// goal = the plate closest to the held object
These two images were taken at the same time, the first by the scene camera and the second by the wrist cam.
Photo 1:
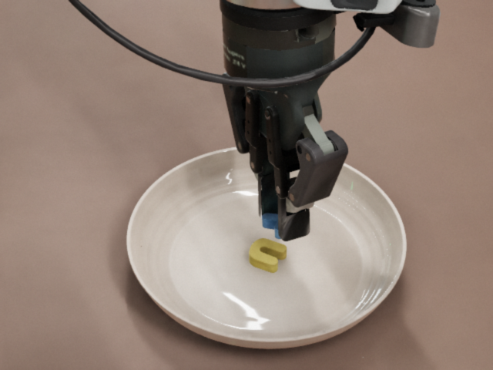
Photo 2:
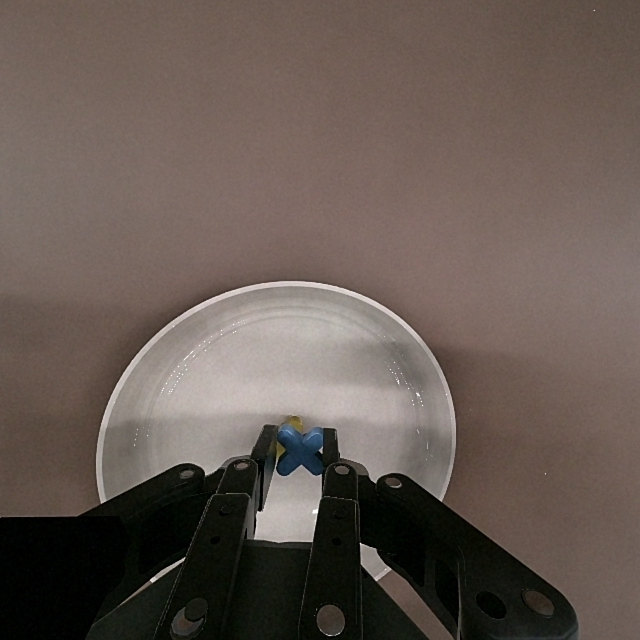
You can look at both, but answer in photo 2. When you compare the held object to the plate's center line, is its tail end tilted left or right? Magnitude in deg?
Left, 10 deg

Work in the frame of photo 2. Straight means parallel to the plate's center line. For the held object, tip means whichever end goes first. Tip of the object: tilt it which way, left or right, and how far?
10° to the left

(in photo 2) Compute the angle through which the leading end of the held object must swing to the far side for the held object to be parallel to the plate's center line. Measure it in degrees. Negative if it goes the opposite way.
-3

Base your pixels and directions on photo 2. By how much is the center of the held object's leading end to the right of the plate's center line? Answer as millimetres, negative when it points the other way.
5

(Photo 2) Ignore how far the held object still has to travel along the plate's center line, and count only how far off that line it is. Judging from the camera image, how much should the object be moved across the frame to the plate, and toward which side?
5 mm toward the left

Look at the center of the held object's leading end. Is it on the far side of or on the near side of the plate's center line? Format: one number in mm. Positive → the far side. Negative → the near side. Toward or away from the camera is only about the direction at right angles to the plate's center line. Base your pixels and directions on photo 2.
-11

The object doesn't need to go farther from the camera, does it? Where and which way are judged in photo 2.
Yes, it does.
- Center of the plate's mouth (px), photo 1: (266, 237)
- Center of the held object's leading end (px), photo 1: (283, 227)
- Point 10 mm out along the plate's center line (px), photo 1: (266, 227)
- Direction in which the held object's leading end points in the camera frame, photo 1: [0.05, 0.84, 0.54]
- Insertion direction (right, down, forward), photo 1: [-0.01, 0.74, 0.67]
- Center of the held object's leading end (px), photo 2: (302, 446)
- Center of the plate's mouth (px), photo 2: (294, 459)
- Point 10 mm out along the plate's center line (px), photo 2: (295, 470)
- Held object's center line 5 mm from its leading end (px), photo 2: (301, 451)
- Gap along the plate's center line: 8 mm
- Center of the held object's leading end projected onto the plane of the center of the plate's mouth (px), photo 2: (300, 438)
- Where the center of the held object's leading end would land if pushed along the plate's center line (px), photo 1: (283, 235)

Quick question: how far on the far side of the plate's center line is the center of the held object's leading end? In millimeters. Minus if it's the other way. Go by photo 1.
3

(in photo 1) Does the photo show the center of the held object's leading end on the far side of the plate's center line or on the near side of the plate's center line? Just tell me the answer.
Far side
